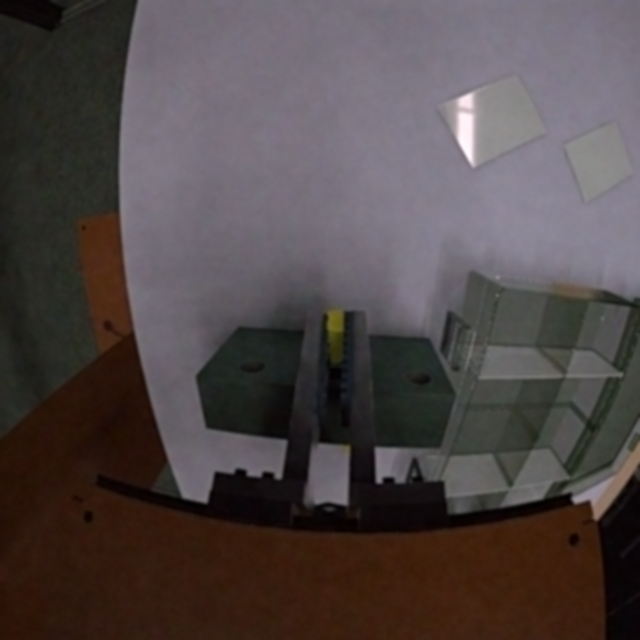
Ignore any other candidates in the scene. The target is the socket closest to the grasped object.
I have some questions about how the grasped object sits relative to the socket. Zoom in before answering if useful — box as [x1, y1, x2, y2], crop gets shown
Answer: [270, 290, 400, 420]
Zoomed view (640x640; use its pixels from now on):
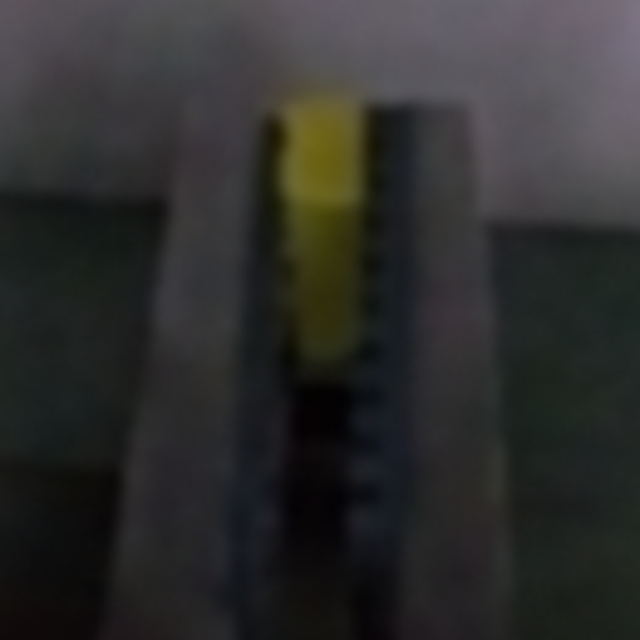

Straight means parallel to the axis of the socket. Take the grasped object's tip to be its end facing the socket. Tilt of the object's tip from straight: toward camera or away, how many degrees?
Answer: Away, 24°

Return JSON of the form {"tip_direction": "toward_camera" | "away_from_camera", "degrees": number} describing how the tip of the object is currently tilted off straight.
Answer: {"tip_direction": "away_from_camera", "degrees": 24}

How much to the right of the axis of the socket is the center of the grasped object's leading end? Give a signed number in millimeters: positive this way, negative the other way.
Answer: -0.1

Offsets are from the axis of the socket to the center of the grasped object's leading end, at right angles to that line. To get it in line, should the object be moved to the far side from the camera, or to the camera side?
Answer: To the camera side, 3.9 mm.

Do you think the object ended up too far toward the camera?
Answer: No
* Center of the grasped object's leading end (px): (321, 331)
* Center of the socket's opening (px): (318, 410)
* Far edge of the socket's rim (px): (320, 377)
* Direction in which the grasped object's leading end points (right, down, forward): [0.00, 0.71, 0.70]
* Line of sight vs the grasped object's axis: 39°

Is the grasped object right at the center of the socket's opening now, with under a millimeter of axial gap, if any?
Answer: No
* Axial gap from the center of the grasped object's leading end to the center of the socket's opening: 6.2 mm
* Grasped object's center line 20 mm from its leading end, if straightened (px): (330, 131)
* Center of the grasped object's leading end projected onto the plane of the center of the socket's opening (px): (318, 389)
